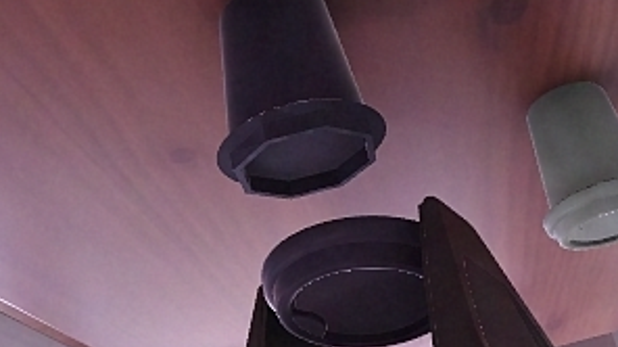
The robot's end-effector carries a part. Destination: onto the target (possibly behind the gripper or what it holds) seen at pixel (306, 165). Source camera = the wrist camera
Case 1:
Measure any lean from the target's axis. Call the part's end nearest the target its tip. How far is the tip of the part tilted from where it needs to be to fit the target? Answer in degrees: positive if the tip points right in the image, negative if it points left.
+9°
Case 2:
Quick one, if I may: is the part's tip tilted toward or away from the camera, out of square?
Away
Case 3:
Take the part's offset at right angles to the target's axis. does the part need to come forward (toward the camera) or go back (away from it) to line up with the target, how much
back, 12.6 mm
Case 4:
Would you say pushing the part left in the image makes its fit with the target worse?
No
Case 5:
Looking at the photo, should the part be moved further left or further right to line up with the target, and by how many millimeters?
Further left, 5.9 mm
